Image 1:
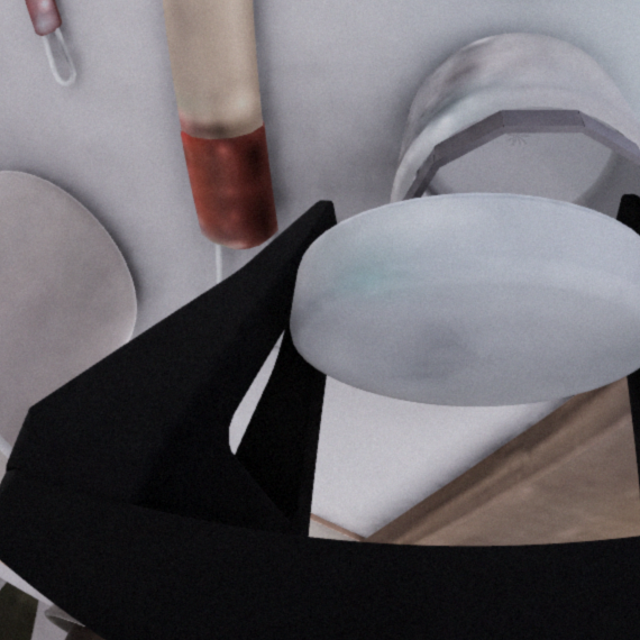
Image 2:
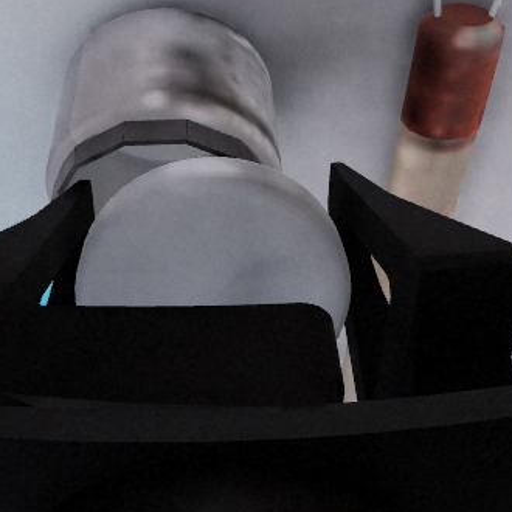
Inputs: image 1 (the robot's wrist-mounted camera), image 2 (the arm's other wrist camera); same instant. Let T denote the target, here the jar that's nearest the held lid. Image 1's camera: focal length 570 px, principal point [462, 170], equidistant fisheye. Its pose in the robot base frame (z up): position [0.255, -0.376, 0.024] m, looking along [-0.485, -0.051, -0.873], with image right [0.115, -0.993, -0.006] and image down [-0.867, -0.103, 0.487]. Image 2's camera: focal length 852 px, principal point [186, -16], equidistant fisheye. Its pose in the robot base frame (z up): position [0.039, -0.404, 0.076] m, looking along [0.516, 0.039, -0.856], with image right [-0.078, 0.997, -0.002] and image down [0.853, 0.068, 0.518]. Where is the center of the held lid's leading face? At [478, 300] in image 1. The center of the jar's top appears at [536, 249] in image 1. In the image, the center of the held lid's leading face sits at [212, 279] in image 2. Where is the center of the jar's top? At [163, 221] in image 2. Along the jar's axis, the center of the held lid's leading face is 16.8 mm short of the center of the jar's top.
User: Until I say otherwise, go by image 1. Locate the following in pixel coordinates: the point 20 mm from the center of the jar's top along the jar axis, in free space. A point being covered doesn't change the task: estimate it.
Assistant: [547, 320]

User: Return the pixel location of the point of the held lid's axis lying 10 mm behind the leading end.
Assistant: [479, 355]

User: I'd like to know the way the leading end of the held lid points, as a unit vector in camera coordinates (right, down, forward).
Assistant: [0.01, -0.78, 0.63]

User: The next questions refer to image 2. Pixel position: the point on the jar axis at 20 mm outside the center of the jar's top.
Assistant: [161, 285]

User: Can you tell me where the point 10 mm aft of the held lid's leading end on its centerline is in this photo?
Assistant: [213, 301]

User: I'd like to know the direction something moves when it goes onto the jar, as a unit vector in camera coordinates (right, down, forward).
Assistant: [0.00, -0.52, 0.86]

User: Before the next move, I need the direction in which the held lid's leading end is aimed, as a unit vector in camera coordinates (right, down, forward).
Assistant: [0.01, -0.16, 0.99]

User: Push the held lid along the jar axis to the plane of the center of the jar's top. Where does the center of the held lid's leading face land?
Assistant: [211, 225]

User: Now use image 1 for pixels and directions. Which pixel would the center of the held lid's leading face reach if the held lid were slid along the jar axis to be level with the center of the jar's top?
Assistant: [477, 241]

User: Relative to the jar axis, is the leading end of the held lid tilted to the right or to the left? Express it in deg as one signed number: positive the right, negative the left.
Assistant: 3

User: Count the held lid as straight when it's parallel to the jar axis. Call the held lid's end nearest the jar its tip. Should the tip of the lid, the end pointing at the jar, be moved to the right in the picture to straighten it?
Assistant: No

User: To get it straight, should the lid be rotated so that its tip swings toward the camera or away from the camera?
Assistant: Away from the camera

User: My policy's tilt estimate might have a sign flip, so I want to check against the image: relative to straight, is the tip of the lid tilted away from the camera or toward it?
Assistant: The tip is tilted toward the camera.

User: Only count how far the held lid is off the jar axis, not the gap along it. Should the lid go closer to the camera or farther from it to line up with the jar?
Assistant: Farther

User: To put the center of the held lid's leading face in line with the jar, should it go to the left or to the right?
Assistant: Right

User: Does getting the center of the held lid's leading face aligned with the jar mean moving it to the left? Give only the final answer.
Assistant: No
